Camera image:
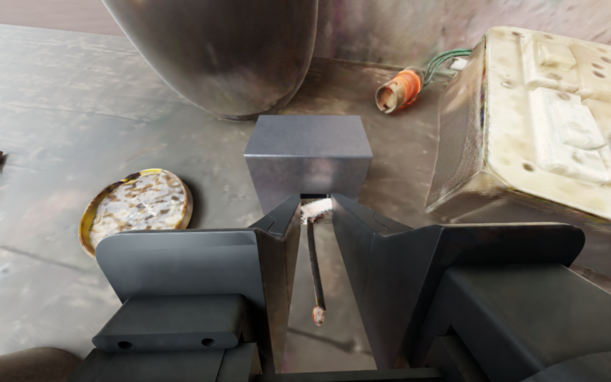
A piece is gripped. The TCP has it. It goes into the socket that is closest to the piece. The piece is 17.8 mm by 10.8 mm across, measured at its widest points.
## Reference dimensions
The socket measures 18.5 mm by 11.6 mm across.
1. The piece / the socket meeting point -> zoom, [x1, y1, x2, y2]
[240, 130, 450, 340]
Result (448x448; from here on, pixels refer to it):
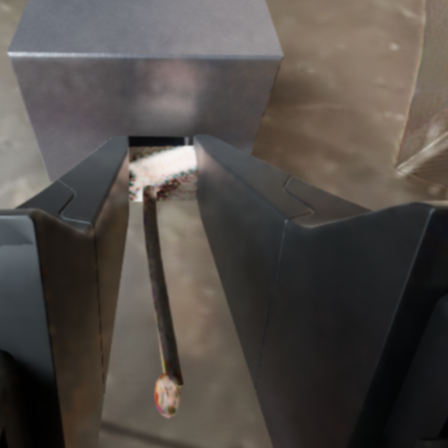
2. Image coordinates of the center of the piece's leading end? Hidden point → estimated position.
[161, 159]
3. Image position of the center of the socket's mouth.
[156, 148]
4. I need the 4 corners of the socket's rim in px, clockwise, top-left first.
[125, 136], [189, 137], [186, 161], [126, 159]
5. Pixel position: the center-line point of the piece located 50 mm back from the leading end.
[166, 362]
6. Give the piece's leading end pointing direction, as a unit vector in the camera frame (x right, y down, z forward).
[0.02, -0.70, 0.72]
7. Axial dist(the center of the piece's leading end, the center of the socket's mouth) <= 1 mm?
No
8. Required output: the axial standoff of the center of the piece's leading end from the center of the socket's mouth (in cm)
0.87 cm
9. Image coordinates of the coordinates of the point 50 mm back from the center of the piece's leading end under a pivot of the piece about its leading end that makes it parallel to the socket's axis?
[163, 368]
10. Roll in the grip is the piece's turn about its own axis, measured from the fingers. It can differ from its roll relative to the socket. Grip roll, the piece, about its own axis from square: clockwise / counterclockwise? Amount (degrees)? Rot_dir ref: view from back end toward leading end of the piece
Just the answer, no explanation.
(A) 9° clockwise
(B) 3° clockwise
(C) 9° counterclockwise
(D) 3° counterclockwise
D
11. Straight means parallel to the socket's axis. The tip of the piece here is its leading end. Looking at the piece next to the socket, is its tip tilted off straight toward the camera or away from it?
Its tip is tilted off away from the camera.
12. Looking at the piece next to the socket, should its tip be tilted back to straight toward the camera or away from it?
Its tip should be tilted back toward the camera.
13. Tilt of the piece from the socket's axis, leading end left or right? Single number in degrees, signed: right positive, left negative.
-1
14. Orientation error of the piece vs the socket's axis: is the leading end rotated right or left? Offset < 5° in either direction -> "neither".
neither
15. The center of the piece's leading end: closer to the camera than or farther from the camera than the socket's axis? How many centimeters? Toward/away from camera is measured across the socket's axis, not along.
Closer, 0.64 cm
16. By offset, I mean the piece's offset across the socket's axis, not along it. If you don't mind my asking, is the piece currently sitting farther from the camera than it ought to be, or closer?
closer
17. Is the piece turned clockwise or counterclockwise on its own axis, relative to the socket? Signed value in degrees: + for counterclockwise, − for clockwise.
+3
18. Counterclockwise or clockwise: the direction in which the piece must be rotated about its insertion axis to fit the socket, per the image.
clockwise
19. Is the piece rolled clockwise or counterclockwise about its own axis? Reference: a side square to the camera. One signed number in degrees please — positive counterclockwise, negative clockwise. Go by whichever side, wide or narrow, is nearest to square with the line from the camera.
0
